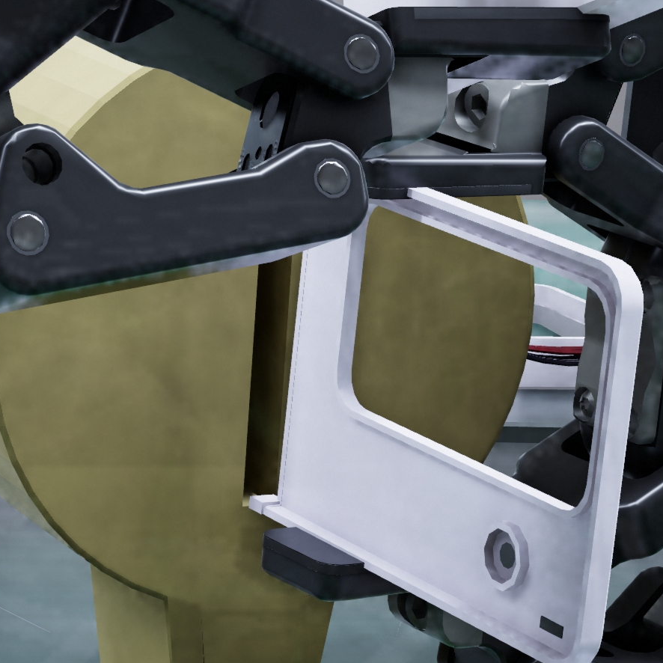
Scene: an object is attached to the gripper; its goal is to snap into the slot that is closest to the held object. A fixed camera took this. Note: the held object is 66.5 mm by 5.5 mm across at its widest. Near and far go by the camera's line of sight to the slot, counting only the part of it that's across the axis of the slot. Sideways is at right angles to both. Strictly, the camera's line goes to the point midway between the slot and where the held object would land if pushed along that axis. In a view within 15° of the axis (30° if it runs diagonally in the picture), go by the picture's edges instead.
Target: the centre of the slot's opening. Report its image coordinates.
(271, 322)
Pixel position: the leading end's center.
(279, 327)
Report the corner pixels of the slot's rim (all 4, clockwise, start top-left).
(267, 135), (300, 135), (275, 504), (242, 506)
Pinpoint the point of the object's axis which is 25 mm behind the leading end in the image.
(355, 361)
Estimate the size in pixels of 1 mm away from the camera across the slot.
5.0
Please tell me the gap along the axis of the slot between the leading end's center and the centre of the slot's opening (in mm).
3.1
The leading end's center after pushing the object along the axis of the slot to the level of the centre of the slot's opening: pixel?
(272, 323)
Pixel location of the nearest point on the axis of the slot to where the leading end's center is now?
(278, 326)
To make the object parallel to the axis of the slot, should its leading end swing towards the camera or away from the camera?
away
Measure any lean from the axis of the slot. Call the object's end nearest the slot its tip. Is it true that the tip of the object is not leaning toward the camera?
No
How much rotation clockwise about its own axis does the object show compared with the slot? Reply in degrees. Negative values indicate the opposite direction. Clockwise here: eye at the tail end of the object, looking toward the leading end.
1.4
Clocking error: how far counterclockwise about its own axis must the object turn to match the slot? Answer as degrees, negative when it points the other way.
1.4
